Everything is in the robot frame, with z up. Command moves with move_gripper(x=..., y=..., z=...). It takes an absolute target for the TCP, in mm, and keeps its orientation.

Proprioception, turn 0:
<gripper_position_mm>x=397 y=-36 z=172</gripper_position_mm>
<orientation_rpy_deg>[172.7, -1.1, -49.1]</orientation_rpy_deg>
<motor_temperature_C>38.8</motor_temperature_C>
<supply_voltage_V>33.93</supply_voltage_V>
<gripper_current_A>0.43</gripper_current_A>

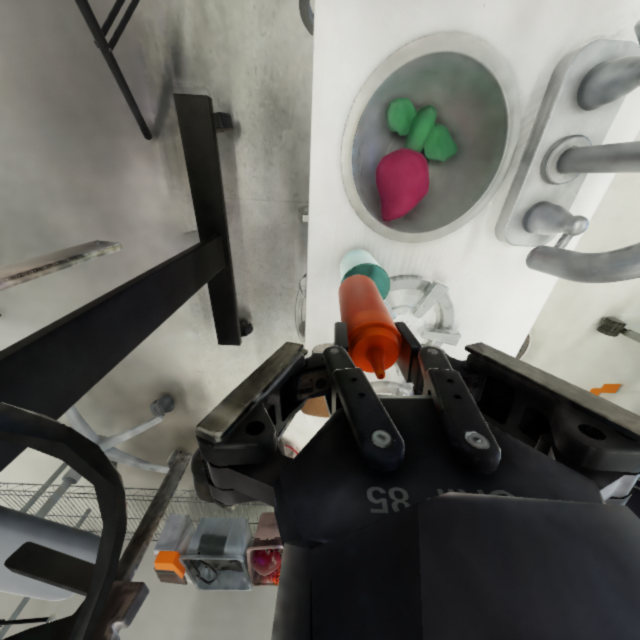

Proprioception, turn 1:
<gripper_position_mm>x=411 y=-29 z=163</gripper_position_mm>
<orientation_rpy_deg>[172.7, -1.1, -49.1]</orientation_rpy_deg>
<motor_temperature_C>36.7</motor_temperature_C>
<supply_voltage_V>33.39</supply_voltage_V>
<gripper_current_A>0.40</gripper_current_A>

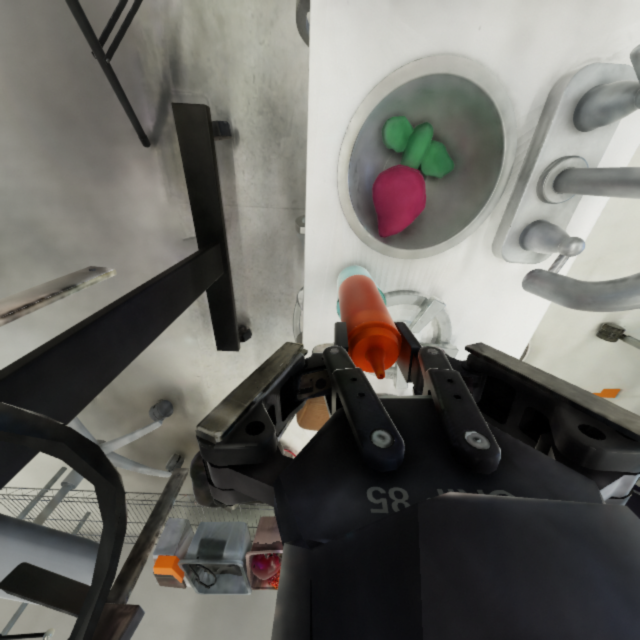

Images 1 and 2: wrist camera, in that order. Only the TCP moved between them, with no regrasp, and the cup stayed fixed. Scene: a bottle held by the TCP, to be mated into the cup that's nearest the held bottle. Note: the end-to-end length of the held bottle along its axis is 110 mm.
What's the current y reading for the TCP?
-29
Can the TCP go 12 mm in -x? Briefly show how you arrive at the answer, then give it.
Now at x=411 y=-29 z=163
Move by x=-12 y=0 z=0
x: 411 - 12 = 399
y: -29 + 0 = -29
z: 163 + 0 = 163
Answer: move_gripper(x=399, y=-29, z=163)
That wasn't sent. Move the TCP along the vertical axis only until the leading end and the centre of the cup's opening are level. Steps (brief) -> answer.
Now at x=411 y=-29 z=163
Move by x=0 y=0 z=-8
x: 411 + 0 = 411
y: -29 + 0 = -29
z: 163 - 8 = 155
Answer: move_gripper(x=411, y=-29, z=155)
